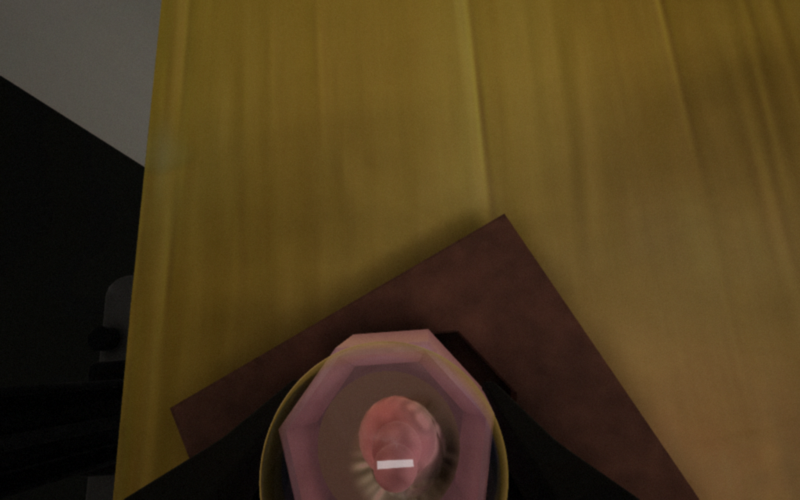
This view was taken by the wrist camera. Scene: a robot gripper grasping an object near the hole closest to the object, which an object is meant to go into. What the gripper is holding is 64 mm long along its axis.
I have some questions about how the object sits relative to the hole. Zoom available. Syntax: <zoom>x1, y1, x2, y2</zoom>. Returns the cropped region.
<zoom>240, 130, 610, 500</zoom>
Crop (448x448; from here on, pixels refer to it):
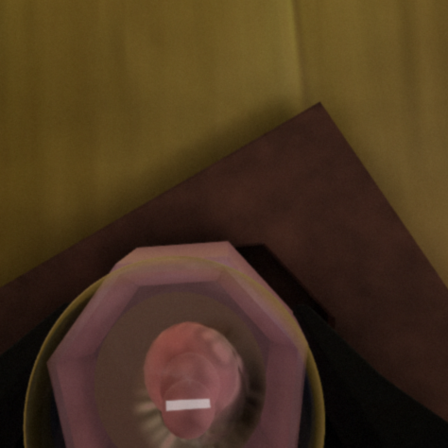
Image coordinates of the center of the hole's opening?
(223, 353)
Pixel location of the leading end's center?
(189, 343)
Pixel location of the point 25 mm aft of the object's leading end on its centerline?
(185, 365)
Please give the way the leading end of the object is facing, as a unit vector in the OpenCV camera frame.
[0.02, 0.20, 0.98]
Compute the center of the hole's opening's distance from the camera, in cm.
13.1 cm
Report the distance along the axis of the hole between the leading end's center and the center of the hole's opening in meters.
Unclear when looking along the axis: probably 0.0000 to 0.0060 m. A look from the side would help.
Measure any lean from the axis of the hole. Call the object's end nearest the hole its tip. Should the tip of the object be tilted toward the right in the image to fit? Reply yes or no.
yes
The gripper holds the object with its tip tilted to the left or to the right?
The tip is tilted to the left.
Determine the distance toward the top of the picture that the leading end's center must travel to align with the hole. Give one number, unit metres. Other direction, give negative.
-0.0024
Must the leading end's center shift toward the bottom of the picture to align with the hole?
yes
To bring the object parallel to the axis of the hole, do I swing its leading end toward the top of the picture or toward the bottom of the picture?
down
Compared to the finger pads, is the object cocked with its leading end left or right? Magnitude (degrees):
1° right
